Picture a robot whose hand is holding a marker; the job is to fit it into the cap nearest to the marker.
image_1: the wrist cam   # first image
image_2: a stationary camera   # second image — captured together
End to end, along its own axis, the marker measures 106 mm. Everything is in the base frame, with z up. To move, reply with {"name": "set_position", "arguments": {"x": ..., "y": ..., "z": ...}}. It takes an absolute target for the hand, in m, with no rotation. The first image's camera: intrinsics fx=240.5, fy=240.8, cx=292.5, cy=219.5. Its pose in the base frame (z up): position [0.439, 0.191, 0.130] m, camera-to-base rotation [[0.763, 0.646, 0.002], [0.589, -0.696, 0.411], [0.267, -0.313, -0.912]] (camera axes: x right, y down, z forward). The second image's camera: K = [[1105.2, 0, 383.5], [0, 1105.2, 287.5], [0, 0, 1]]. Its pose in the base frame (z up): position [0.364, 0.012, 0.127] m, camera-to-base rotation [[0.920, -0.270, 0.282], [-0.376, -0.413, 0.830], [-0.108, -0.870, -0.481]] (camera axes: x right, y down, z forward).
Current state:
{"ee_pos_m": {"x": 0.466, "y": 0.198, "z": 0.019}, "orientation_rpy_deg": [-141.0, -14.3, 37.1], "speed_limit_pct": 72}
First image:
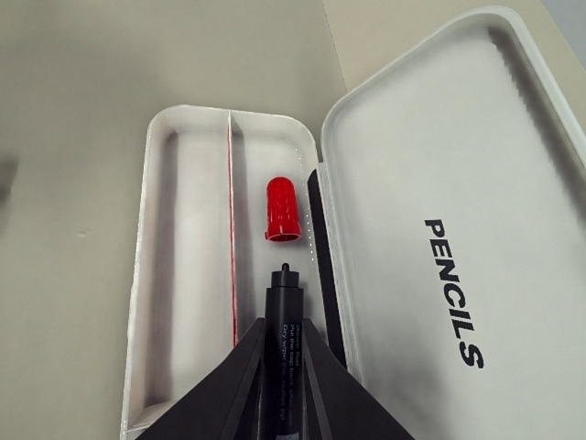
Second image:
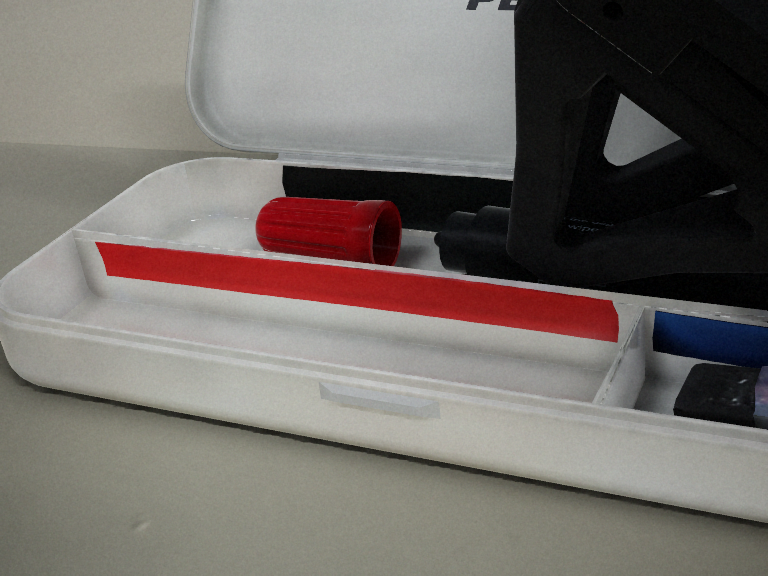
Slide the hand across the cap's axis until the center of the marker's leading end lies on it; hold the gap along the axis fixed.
{"name": "set_position", "arguments": {"x": 0.467, "y": 0.199, "z": 0.017}}
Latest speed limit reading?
72%
